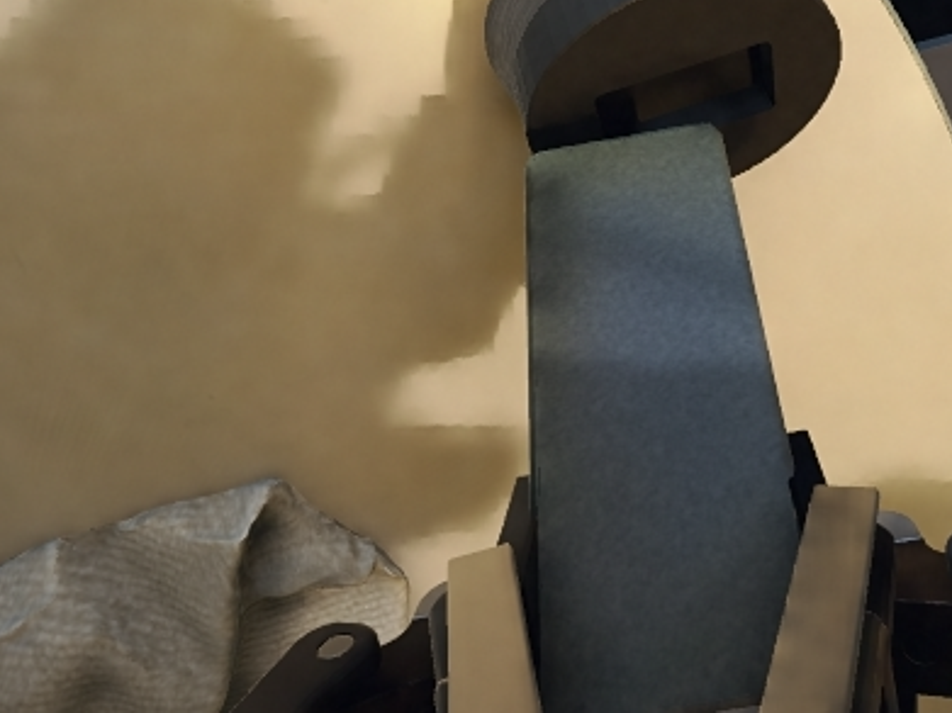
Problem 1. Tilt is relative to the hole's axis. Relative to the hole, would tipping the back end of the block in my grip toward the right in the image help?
Yes

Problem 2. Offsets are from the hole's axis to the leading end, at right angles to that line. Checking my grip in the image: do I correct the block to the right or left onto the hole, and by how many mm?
Right, 21.6 mm

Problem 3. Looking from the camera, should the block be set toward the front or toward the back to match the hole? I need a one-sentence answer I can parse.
It should be set toward the back.

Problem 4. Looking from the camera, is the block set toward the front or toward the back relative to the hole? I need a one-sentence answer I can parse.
It is set toward the front.

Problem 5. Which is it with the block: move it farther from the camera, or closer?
Move it farther from the camera, 11.2 mm.

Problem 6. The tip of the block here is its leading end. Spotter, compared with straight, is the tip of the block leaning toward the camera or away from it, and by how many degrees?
Away from the camera, 6.9°
